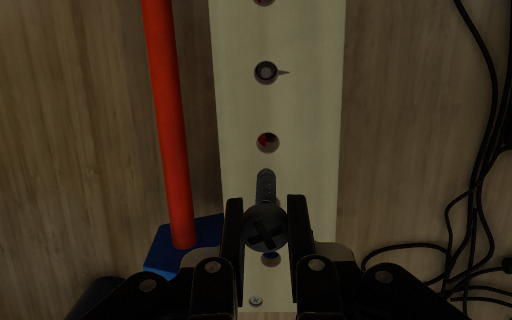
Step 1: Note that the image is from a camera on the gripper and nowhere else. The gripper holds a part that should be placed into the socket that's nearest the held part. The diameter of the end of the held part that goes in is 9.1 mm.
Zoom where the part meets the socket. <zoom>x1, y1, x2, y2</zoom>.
<zoom>210, 100, 320, 210</zoom>
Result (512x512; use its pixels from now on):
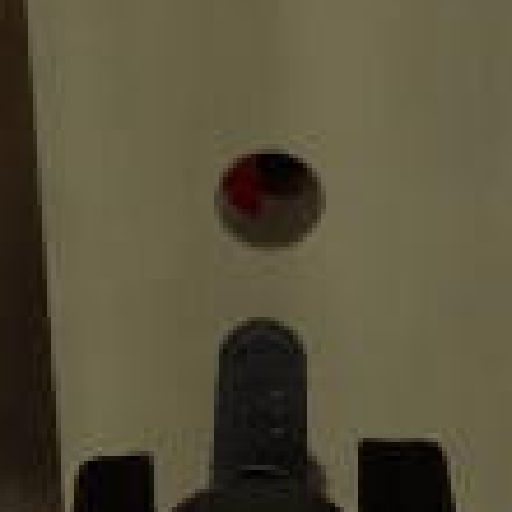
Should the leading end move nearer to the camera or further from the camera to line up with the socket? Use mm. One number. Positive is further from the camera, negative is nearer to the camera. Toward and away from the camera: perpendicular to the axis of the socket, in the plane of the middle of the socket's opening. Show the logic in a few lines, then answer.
Leading end at (262, 339), socket at (269, 200)
Gap along the axis ≈ 41.3 mm
Pushed straight in, it lands at (266, 188)
Its miss has a component of 11.7 px nearer to the camera
Scale that way ≈ 7.6 px/mm
Offset = 11.7 / 7.6 = 1.5 mm
Answer: 1.5
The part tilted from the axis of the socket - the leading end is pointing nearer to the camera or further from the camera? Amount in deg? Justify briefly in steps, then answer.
If it were straight, the part would be seen about 26° from end-on
It's seen about 29° from end-on
Its tail end leans 29 - 26 = 3° further from the camera, so its leading end points nearer to the camera
Answer: nearer, 3°
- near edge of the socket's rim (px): (270, 153)
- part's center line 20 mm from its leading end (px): (260, 440)
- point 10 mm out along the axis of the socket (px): (268, 233)
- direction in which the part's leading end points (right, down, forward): [0.03, -0.46, 0.89]
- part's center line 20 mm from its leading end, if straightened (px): (260, 431)
